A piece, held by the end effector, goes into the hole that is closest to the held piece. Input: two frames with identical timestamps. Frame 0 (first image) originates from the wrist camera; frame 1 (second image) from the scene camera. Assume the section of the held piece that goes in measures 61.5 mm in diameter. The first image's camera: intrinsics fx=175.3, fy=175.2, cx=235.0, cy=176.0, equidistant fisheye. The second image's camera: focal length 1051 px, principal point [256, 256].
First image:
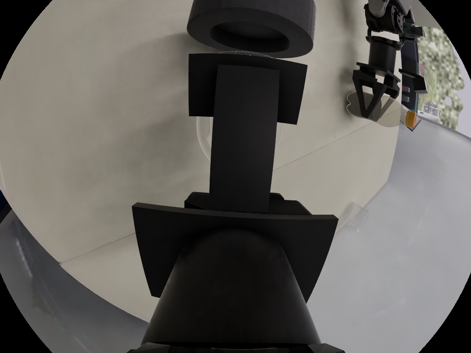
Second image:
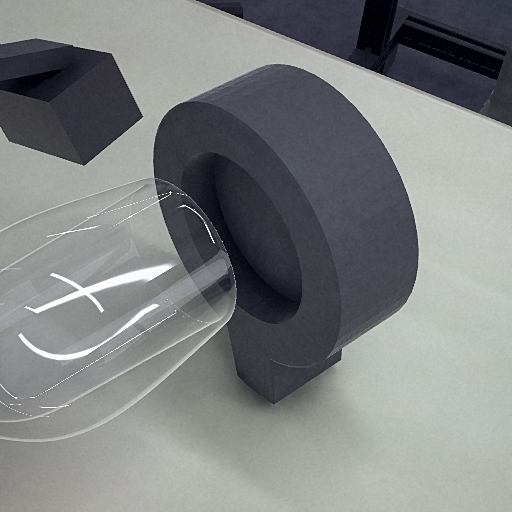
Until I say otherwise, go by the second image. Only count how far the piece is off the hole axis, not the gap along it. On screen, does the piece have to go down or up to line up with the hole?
Down

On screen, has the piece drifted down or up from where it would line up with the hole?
Up

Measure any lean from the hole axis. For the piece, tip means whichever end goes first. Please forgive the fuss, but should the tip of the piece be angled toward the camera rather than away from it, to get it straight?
Yes

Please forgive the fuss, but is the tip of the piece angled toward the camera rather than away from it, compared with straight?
No

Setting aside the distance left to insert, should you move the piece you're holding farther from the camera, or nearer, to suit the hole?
Farther

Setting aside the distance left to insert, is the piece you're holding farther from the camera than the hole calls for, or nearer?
Nearer
